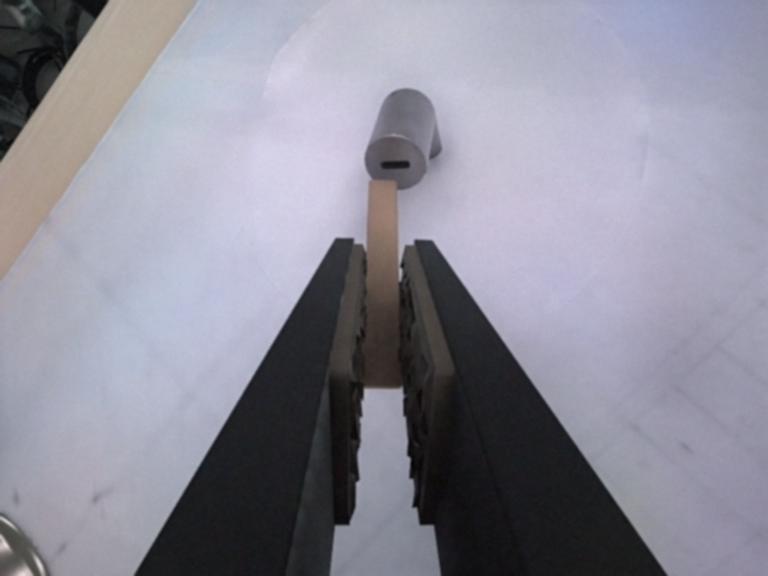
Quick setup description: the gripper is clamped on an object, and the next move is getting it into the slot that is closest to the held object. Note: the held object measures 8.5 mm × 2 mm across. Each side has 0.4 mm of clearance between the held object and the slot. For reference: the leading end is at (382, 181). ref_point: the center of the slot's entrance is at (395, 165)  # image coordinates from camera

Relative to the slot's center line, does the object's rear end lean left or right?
Right

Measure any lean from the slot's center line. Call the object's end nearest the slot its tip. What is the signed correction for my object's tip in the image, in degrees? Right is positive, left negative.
10°

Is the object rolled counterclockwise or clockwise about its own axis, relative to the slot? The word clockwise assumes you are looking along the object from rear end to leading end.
Clockwise

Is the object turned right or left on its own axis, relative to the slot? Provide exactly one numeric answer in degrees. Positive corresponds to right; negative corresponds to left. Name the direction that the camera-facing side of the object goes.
13

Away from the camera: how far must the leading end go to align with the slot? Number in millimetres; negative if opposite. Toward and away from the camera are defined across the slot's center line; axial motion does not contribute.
-3.9

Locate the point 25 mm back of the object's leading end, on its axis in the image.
(382, 244)

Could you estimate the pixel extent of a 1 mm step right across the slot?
3.3

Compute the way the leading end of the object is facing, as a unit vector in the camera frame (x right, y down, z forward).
[0.00, -0.83, 0.55]

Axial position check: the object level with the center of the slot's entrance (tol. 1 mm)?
No

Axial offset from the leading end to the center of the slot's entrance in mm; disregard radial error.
4.0 mm

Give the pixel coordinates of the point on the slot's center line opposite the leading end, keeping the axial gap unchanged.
(393, 173)

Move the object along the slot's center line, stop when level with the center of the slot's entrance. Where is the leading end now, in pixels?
(384, 173)

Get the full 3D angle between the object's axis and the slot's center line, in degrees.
10
